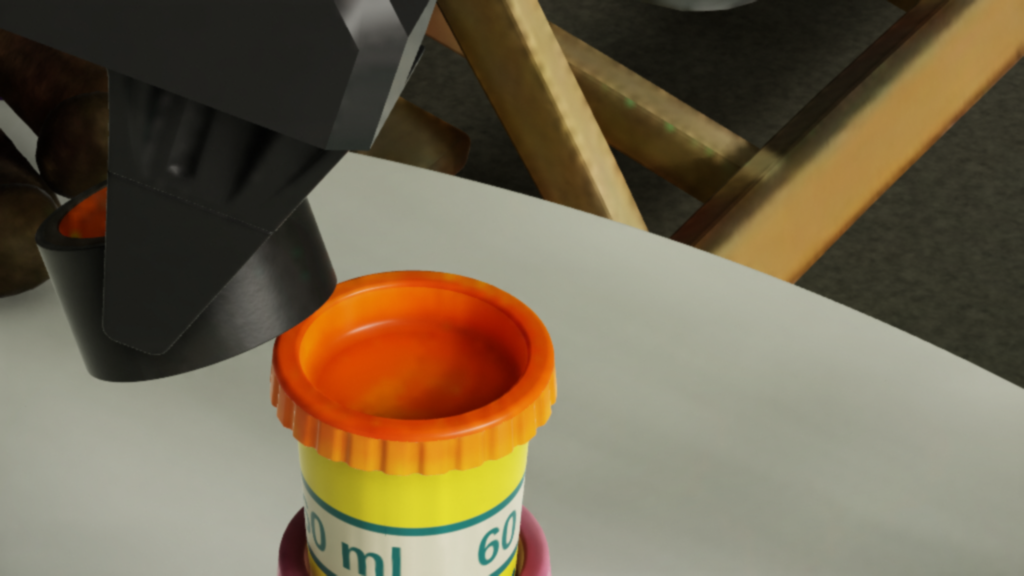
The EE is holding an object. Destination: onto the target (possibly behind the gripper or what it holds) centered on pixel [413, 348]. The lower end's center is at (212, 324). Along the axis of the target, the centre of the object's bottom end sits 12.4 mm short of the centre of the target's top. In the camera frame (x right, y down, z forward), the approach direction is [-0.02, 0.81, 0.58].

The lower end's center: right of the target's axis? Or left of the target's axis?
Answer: left

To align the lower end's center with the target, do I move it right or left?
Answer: right

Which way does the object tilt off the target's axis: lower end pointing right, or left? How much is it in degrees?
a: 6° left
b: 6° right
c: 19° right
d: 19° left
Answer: c

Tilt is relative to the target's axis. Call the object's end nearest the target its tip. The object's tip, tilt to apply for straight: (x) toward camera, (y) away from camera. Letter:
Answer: y

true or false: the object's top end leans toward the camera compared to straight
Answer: false

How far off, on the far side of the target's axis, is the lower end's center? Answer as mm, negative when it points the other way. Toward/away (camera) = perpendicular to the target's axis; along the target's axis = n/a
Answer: -9

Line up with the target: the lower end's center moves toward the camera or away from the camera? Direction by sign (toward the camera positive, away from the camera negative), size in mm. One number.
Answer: -9
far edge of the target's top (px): (409, 266)
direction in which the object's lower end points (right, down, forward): [0.31, 0.90, 0.31]
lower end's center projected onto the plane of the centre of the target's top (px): (214, 381)
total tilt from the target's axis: 25°
